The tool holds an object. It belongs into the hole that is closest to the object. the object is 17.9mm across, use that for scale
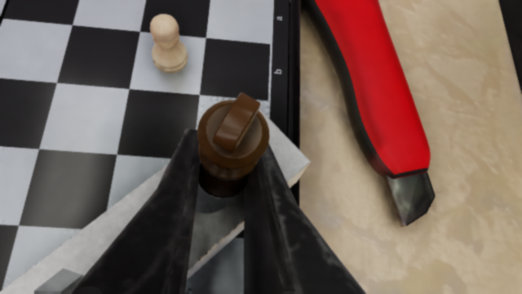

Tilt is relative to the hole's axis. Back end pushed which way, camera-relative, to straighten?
Away from the camera.
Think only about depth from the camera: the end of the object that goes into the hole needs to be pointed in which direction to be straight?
Toward the camera
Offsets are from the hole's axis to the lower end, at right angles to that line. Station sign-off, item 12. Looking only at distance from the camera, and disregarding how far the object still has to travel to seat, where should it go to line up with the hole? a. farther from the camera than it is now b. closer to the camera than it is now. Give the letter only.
b
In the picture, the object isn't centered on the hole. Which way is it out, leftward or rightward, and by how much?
Rightward, 5.4 mm
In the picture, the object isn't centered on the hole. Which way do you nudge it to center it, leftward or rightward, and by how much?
Leftward, 5.4 mm
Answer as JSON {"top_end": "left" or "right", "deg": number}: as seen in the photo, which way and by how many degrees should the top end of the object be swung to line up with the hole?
{"top_end": "left", "deg": 3}
